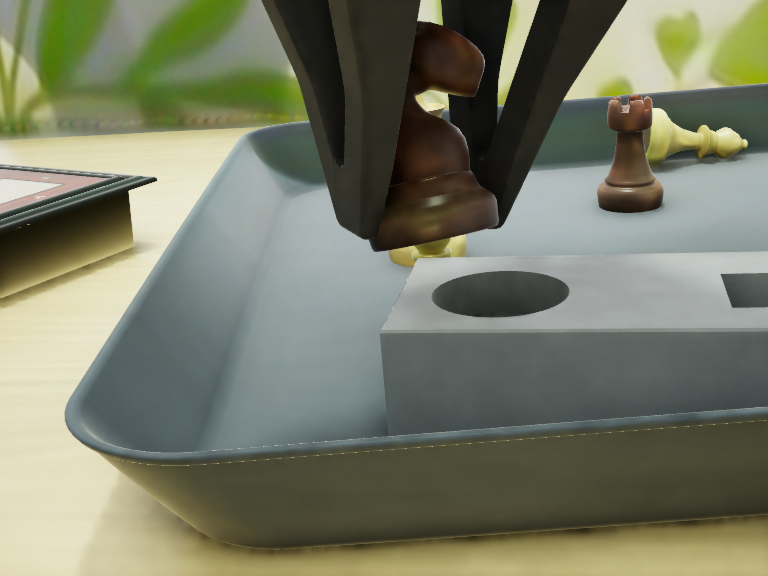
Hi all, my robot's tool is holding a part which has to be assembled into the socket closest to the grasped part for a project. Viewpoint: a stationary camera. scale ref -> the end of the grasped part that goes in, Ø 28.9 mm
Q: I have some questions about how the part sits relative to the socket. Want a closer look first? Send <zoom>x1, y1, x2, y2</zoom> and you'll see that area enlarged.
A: <zoom>300, 70, 740, 510</zoom>
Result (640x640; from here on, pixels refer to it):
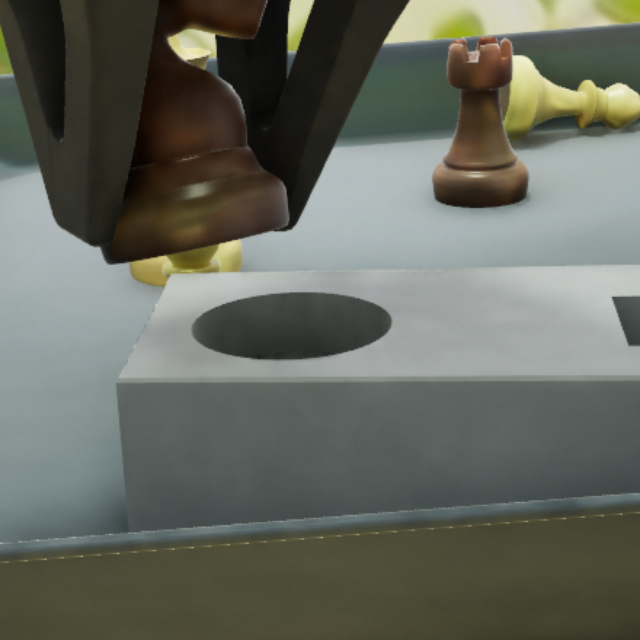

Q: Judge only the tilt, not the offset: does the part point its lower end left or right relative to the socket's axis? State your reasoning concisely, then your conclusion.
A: Lower end at [197, 245]
30 mm back along its center line: [154, 45]
If it were straight, that would be at [183, 42]
The difference has a component of 31.5 px left
At about 6.93 px/mm, that's 31.5 / 6.93 = 4.5 mm
Its rear end leans asin(4.5 / 30) = 9° that way, so its lower end points right
=> right

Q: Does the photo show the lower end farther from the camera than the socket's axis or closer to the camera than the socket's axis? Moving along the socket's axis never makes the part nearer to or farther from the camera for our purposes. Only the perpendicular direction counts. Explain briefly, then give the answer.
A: Lower end at [197, 245], socket at [290, 324]
Gap along the axis ≈ 16.2 mm
Pushed straight in, it lands at [204, 347]
Its miss has a component of 18.8 px closer to the camera
Scale that way ≈ 2.22 px/mm
Offset = 18.8 / 2.22 = 8.5 mm
=> closer

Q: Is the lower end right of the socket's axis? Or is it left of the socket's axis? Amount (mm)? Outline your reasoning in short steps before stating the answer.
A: Lower end at [197, 245], socket at [290, 324]
Gap along the axis ≈ 16.2 mm
Pushed straight in, it lands at [204, 347]
Its miss has a component of 87.6 px left
Scale that way ≈ 6.51 px/mm
Offset = 87.6 / 6.51 = 13.5 mm
=> left, 13.5 mm

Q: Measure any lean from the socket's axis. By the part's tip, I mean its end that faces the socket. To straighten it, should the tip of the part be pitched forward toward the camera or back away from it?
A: The tip should be pitched back away from the camera.

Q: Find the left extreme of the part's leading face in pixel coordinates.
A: [105, 265]

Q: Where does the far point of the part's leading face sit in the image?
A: [203, 240]

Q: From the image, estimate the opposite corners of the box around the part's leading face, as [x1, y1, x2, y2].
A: [105, 224, 290, 265]

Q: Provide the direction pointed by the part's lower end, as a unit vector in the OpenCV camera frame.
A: [0.21, 0.97, 0.08]
